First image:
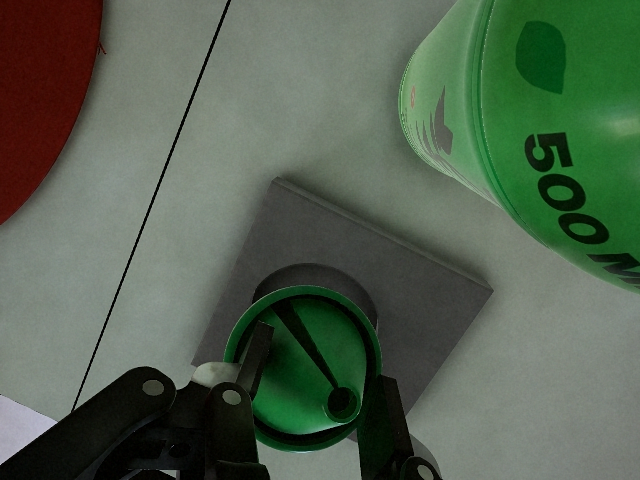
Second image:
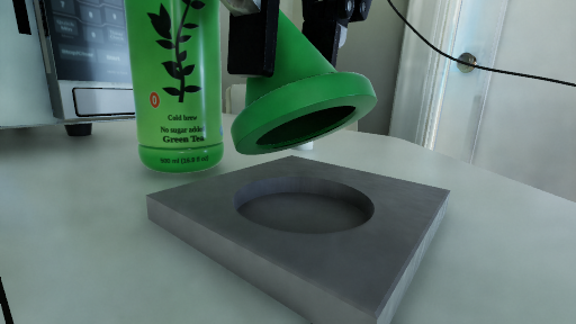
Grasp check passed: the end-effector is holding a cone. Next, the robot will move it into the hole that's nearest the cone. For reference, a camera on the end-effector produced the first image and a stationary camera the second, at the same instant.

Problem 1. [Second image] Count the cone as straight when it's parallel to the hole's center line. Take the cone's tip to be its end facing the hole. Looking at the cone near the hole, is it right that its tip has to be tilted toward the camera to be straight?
No
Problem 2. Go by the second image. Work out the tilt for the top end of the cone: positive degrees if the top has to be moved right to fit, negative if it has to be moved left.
+22°
